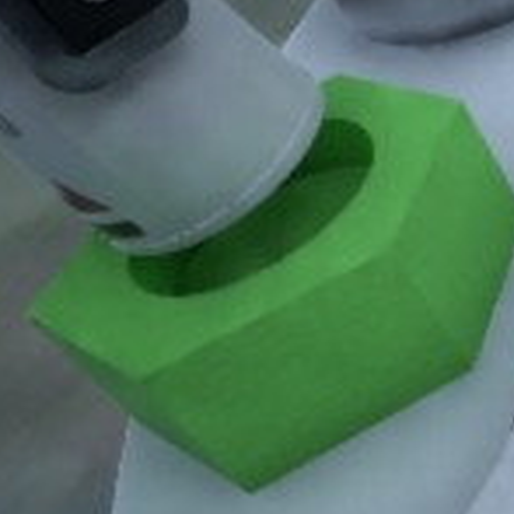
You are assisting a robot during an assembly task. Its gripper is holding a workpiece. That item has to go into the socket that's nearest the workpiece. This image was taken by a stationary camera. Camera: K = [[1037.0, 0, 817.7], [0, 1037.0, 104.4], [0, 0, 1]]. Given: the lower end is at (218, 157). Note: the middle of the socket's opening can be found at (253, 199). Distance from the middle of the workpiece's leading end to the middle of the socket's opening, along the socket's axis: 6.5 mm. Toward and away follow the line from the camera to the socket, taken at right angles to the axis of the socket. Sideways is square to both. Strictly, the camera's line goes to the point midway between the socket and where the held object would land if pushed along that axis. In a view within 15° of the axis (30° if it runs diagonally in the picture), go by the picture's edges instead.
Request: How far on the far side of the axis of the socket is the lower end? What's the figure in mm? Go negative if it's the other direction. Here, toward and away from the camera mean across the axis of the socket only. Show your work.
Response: Lower end at (218, 157), socket at (253, 199)
Gap along the axis ≈ 6.5 mm
Pushed straight in, it lands at (237, 182)
Its miss has a component of 22.3 px away from the camera
Scale that way ≈ 2.46 px/mm
Offset = 22.3 / 2.46 = 9.1 mm
Final answer: 9.1
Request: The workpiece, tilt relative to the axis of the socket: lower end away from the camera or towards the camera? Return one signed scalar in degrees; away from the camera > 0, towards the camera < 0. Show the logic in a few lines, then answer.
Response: If it were straight, the workpiece would be seen about 66° from end-on
It's seen about 63° from end-on
Its tail end leans 66 - 63 = 3° towards the camera, so its lower end points away from the camera
Final answer: 3
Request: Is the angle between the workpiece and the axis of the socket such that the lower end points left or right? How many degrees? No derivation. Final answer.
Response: 8 deg right
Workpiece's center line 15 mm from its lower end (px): (158, 102)
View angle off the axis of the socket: 63 deg
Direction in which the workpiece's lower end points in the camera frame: [0.31, 0.68, 0.67]
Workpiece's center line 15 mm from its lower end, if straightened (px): (168, 93)
